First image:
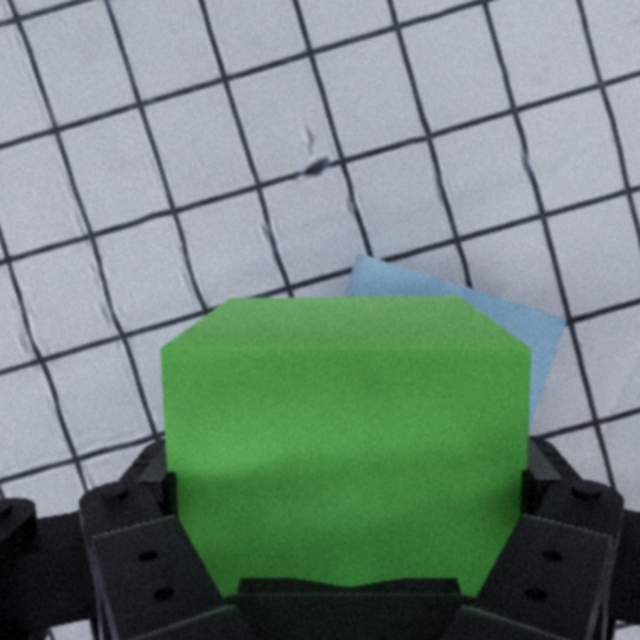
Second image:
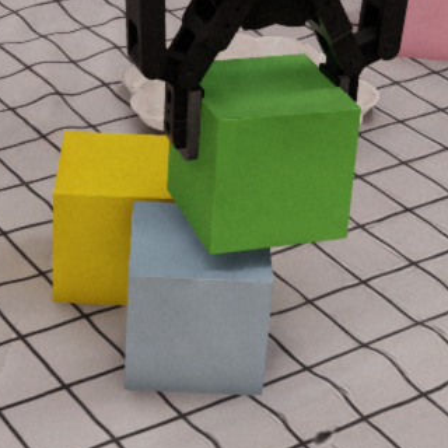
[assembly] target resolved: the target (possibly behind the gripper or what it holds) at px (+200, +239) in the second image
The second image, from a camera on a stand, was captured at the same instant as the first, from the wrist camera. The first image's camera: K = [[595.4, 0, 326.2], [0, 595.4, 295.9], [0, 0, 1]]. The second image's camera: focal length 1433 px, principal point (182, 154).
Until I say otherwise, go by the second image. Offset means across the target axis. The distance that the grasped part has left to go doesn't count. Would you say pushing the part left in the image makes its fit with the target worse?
No
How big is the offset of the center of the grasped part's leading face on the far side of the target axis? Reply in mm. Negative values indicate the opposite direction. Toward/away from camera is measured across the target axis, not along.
14
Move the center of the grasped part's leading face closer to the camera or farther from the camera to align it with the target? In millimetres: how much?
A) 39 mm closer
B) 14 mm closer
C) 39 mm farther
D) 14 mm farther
B
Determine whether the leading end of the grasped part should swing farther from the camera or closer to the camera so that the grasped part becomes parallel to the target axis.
farther
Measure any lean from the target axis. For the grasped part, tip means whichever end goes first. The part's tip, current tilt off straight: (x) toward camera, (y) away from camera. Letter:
x
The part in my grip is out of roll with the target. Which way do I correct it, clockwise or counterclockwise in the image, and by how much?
Clockwise, by 18.2°.
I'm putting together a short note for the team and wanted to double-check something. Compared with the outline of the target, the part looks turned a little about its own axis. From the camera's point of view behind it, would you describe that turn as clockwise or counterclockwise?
Counterclockwise
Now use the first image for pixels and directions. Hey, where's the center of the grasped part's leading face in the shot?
(345, 406)
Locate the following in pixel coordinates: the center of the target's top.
(433, 388)
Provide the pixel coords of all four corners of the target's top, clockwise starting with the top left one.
(364, 254), (569, 318), (500, 517), (300, 456)
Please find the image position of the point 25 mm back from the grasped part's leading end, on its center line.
(345, 434)
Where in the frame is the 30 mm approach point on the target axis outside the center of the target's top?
(451, 413)
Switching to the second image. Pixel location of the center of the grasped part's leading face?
(254, 213)
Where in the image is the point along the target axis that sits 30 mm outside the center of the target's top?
(203, 187)
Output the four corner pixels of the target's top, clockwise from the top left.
(132, 199), (267, 205), (273, 281), (127, 275)
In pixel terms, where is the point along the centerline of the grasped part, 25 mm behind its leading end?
(257, 169)
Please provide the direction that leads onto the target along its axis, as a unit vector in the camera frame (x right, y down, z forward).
[-0.05, 0.87, 0.48]
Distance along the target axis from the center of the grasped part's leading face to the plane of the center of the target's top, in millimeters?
9 mm
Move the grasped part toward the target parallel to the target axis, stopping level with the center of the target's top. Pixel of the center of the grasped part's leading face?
(252, 228)
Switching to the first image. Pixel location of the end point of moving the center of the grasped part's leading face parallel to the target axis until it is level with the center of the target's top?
(344, 399)
